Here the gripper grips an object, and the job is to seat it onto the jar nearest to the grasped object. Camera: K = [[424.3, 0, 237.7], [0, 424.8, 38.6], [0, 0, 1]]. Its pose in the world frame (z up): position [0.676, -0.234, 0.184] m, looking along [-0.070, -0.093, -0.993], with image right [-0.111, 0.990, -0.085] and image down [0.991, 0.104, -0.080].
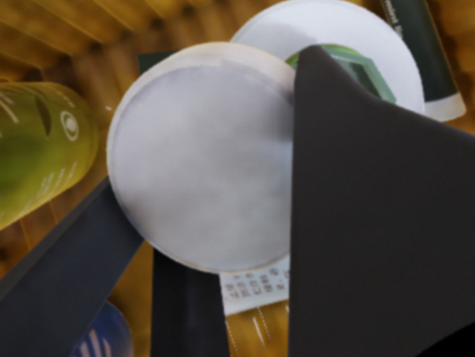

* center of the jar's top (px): [335, 107]
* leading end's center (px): [227, 143]
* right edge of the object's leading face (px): [333, 150]
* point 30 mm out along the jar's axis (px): [364, 124]
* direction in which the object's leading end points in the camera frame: [0.22, -0.15, 0.97]
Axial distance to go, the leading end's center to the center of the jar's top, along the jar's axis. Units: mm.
Hard to tell from nearly end-on: roughly 24 to 35 mm. A side view would help.
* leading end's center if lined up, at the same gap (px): [362, 123]
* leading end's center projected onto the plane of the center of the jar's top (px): [241, 121]
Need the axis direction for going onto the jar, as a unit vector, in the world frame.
[0.00, 0.00, -1.00]
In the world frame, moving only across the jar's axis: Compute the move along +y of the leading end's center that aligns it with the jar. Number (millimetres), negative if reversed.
20.1
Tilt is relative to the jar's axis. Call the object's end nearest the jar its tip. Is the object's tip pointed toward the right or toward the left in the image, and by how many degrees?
Toward the right, 8°
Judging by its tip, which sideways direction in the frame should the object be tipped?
Left
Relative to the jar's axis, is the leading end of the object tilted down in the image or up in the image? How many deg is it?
13° up
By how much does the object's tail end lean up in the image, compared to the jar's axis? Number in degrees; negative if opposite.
-13
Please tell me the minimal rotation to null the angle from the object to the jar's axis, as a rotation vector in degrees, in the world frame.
[-6, -14, 0]
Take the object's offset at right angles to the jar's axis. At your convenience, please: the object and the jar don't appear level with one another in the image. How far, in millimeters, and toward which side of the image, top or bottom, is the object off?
Toward the bottom, 3.2 mm
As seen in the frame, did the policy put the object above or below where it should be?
Below
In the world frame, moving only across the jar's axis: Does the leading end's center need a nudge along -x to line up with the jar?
yes
